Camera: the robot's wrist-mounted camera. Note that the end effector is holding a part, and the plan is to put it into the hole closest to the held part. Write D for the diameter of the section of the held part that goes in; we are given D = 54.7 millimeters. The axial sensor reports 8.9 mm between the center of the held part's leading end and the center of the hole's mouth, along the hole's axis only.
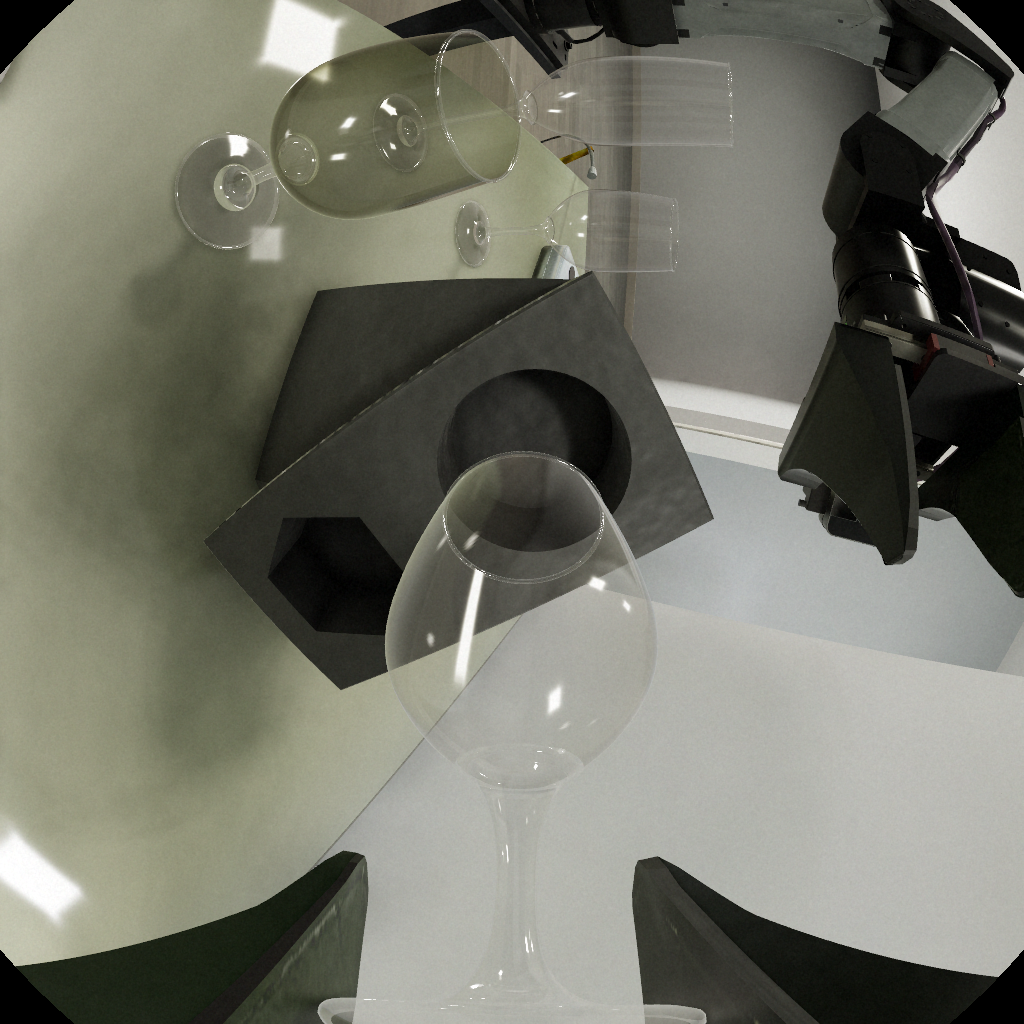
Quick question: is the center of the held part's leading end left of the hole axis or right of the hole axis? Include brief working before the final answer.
Leading end at [523, 522], hole at [534, 467]
Gap along the axis ≈ 8.9 mm
Pushed straight in, it lands at [523, 508]
Its miss has a component of 12.0 px left
Scale that way ≈ 3.47 px/mm
Offset = 12.0 / 3.47 = 3.5 mm
Final answer: left
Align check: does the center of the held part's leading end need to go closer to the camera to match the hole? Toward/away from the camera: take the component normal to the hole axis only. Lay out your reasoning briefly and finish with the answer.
Leading end at [523, 522], hole at [534, 467]
Gap along the axis ≈ 8.9 mm
Pushed straight in, it lands at [523, 508]
Its miss has a component of 41.3 px farther from the camera
Scale that way ≈ 3.19 px/mm
Offset = 41.3 / 3.19 = 12.9 mm
Final answer: yes
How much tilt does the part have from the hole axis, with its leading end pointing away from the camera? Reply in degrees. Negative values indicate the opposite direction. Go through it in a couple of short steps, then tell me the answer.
Leading end at [523, 522]
50 mm back along its center line: [521, 674]
If it were straight, that would be at [522, 646]
The difference has a component of 31.1 px farther from the camera
At about 3.67 px/mm, that's 31.1 / 3.67 = 8.5 mm
Its rear end leans asin(8.5 / 50) = 10° that way, so its leading end points closer to the camera
Final answer: -10
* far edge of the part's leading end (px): [525, 581]
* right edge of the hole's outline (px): [631, 465]
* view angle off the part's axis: 37 degrees
